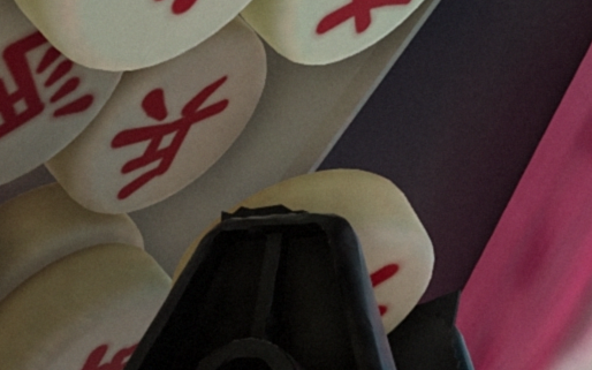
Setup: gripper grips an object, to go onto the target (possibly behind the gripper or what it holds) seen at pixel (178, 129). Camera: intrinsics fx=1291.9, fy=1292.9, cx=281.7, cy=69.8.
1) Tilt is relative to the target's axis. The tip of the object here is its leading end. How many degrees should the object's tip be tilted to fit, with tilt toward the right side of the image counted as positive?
-14°
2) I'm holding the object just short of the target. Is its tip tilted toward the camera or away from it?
Away from the camera.
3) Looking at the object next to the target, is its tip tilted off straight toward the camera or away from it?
Its tip is tilted off away from the camera.
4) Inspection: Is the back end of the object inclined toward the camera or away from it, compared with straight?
The back end is inclined 9° toward the camera.
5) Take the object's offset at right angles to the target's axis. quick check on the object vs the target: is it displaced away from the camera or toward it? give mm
away from the camera, 2.6 mm
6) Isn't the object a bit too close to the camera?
No
